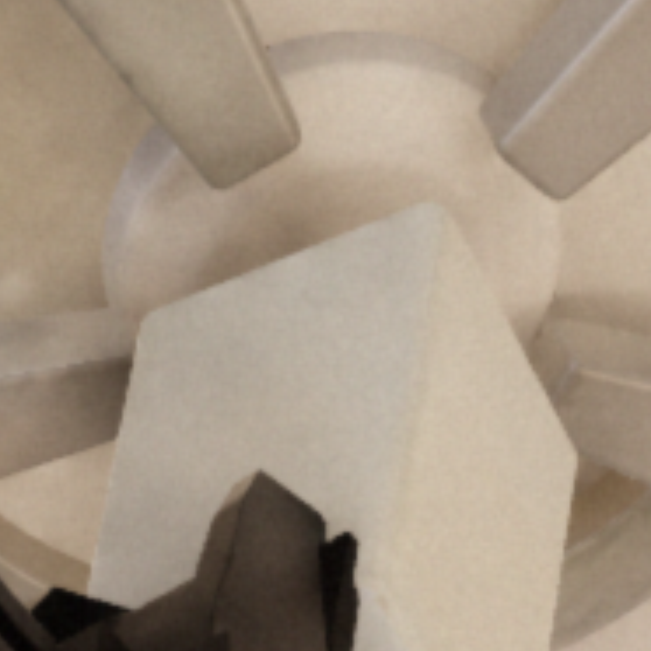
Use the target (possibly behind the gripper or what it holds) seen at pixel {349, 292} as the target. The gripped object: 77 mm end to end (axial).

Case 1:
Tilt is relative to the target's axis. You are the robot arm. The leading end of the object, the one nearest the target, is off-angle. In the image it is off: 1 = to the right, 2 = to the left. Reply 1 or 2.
1
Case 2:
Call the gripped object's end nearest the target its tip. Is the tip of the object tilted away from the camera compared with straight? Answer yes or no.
yes
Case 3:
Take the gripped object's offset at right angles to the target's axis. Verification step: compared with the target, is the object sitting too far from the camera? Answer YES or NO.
NO
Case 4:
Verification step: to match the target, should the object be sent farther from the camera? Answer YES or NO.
YES
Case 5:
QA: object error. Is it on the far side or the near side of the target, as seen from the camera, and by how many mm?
Near side, 1.4 mm
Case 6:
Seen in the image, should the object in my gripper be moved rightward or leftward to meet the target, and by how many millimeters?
Rightward, 2.2 mm
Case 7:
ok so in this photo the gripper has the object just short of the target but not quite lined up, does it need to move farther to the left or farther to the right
farther to the right
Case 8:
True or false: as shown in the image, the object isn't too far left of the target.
False
